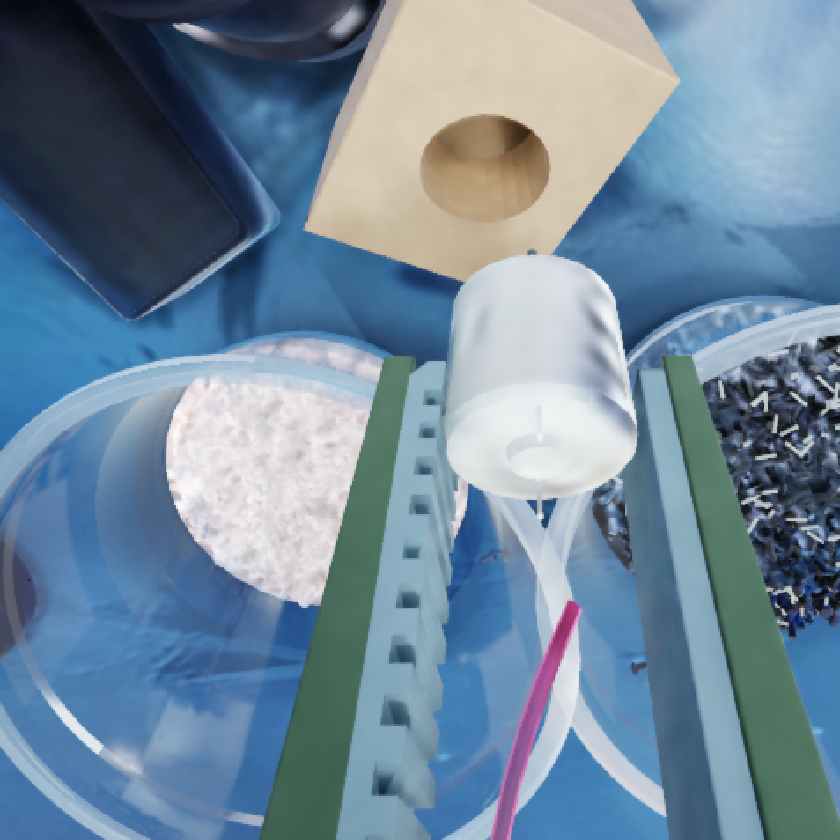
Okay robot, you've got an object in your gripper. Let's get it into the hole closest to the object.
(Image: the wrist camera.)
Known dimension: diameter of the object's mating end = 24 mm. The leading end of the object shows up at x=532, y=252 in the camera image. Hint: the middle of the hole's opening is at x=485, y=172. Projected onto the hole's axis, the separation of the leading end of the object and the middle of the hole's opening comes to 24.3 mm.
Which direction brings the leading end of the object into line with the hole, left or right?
left
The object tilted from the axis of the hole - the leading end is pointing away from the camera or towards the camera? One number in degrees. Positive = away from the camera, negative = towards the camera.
1.2
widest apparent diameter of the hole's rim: 131 px
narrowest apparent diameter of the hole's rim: 108 px
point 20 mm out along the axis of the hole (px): x=490, y=239
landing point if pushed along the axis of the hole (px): x=520, y=169
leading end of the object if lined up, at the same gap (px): x=491, y=256
